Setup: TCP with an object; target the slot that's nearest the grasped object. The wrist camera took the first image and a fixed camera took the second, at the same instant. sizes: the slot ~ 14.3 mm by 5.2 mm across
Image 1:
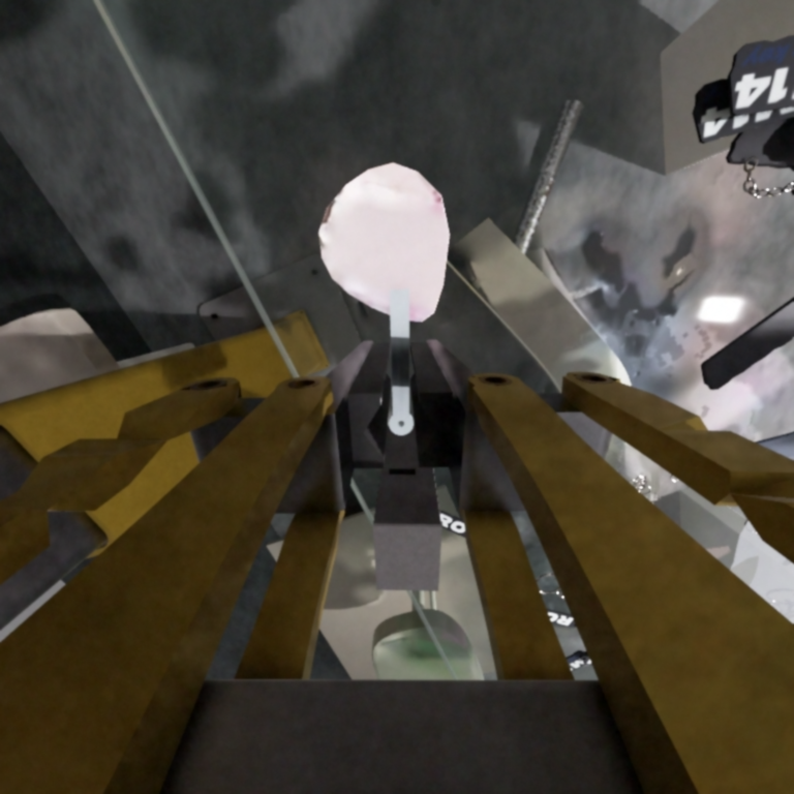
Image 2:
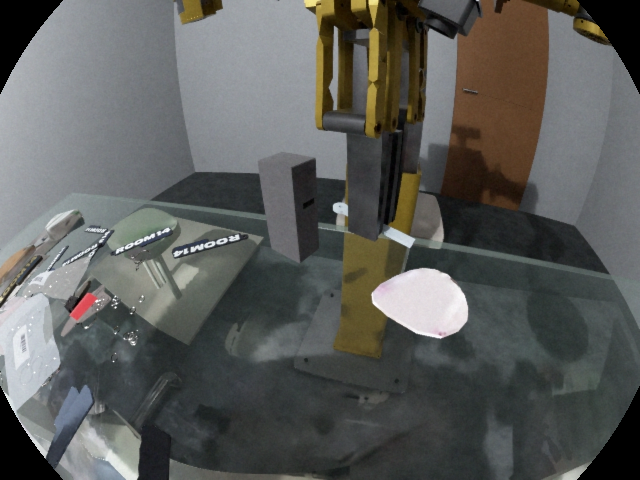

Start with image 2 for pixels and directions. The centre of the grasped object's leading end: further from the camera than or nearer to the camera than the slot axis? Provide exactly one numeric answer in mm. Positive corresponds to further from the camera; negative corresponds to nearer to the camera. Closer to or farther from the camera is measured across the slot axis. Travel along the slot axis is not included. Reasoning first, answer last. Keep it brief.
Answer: Image 2: leading end at (334, 205), slot at (308, 203)
Image 1: leading end at (401, 434), slot at (402, 471)
Let g be the gap along the axis, d the offset away from image 2's camera, and s the offset downward in image 2
s ≈ -5.3 mm
In image 2 it looks 19.0 mm out along the axis: 0.8 g + 0.59 d + 0.01 s = 19.0
In image 1 it looks -0.3 mm across the axis (right is positive): -0.82 d + 0.57 s = -0.3
Solving: g = 26.3 mm, d = -3.3 mm
Answer: -3.3
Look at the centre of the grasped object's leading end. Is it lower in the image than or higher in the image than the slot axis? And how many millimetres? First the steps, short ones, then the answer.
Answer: Leading end at (334, 205), slot at (308, 203)
Gap along the axis ≈ 26.2 mm
Pushed straight in, it lands at (308, 196)
Its miss has a component of 6.4 px toward the top of the picture
Scale that way ≈ 1.19 px/mm
Offset = 6.4 / 1.19 = 5.4 mm
Answer: Higher, 5.4 mm
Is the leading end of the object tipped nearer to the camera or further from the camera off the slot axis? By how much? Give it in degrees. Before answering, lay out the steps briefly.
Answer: If it were straight, the object would be seen about 59° from end-on
It's seen about 64° from end-on
Its rear end leans 64 - 59 = 5° further from the camera, so its leading end points nearer to the camera
Answer: Nearer, 5 degrees
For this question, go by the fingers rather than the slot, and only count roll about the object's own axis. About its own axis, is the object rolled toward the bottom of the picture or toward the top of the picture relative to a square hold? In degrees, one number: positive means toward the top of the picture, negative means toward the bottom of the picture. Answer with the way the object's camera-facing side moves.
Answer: 0
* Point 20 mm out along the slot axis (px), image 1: (401, 439)
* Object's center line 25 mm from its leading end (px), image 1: (400, 383)
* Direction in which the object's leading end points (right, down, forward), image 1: [0.02, 0.97, 0.24]
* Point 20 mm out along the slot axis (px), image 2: (327, 210)
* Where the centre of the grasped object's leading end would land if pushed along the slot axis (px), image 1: (401, 479)
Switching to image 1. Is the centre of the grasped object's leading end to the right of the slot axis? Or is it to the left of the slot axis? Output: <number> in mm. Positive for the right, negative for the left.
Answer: -0.3
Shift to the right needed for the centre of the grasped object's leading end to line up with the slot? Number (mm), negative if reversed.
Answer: +0.3
